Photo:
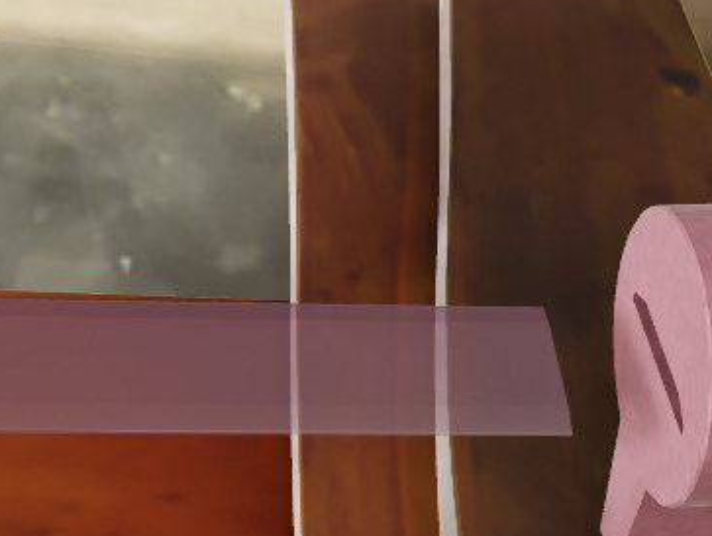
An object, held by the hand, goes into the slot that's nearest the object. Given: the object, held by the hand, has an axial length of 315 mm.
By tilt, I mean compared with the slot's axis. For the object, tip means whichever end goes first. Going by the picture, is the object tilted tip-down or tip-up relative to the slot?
tip-down
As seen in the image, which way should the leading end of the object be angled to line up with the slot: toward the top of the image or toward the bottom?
top
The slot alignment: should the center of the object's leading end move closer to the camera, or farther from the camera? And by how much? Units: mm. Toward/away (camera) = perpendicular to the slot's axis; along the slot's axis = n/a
Closer, 1 mm
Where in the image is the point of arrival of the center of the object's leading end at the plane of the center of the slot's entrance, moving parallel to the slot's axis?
[657, 363]
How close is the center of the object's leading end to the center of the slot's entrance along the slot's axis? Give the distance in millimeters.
21 mm
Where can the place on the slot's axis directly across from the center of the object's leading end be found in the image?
[559, 360]
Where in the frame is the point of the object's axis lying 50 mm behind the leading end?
[309, 365]
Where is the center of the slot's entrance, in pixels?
[659, 356]
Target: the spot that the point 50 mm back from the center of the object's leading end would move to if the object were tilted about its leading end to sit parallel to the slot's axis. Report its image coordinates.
[311, 379]
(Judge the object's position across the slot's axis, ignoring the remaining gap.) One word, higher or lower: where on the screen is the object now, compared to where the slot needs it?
lower
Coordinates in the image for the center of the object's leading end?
[557, 368]
